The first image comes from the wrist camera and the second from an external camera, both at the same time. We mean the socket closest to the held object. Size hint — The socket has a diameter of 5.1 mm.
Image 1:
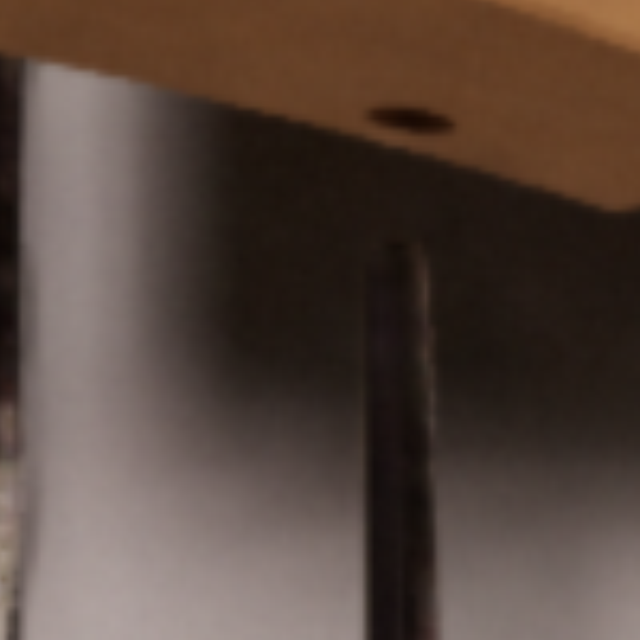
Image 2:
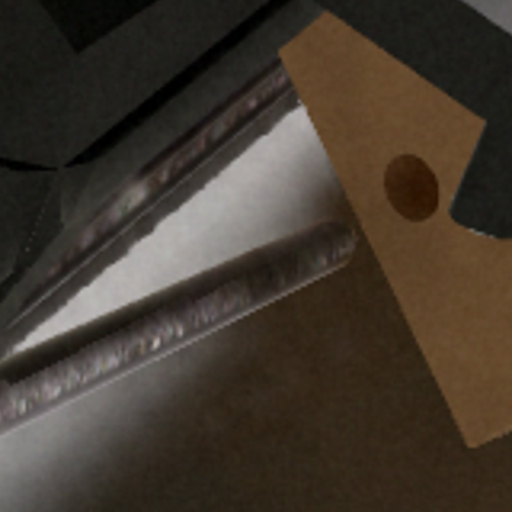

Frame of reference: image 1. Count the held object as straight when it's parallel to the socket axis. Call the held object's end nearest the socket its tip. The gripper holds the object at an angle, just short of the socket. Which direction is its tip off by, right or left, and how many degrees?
Left, 9 degrees
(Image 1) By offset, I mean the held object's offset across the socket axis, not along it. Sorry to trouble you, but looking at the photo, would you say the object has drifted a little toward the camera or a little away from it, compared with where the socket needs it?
away
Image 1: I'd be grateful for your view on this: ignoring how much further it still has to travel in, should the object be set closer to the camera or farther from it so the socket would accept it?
closer
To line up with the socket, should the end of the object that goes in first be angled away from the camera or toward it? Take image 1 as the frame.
toward
